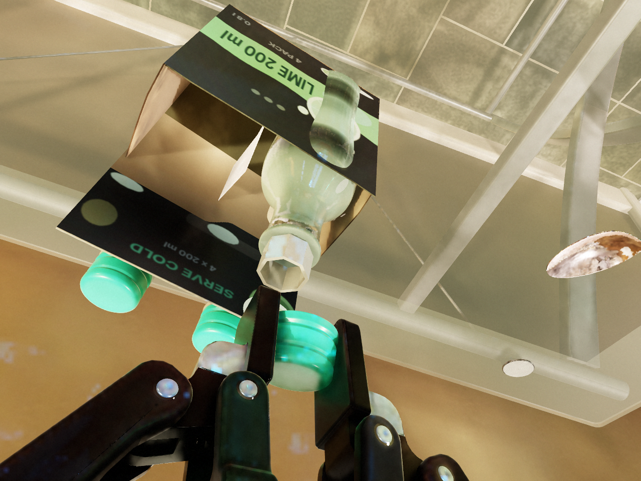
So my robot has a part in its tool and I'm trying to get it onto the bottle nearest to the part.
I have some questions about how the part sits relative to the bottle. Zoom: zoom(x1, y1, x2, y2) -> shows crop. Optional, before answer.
zoom(220, 190, 420, 390)
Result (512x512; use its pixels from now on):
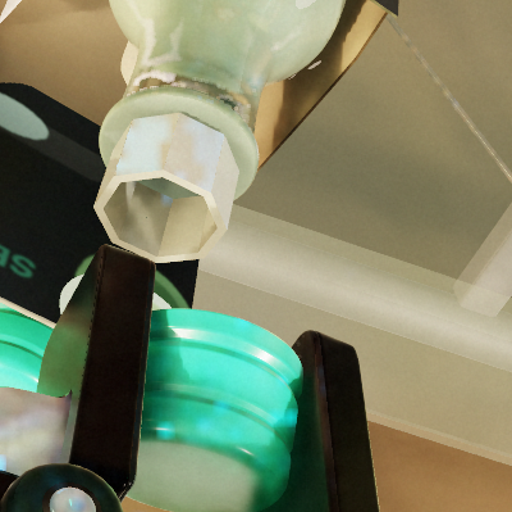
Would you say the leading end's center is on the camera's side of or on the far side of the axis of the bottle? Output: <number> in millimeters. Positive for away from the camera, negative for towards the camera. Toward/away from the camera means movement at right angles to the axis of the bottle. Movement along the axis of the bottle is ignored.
-5
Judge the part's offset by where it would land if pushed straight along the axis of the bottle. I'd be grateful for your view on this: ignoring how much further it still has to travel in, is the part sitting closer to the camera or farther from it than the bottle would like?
closer
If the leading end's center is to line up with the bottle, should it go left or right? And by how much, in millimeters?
11 mm left
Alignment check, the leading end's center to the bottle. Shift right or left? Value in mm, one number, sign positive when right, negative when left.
-11
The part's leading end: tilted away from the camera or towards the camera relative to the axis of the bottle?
towards
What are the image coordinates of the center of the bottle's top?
(160, 218)
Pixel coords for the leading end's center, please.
(207, 358)
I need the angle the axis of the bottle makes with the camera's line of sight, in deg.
47.5
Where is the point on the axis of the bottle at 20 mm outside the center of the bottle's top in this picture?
(132, 320)
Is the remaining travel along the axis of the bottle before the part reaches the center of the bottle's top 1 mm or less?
no
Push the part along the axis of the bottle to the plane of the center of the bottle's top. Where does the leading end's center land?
(236, 211)
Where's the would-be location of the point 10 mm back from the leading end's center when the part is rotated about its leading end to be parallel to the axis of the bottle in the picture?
(193, 423)
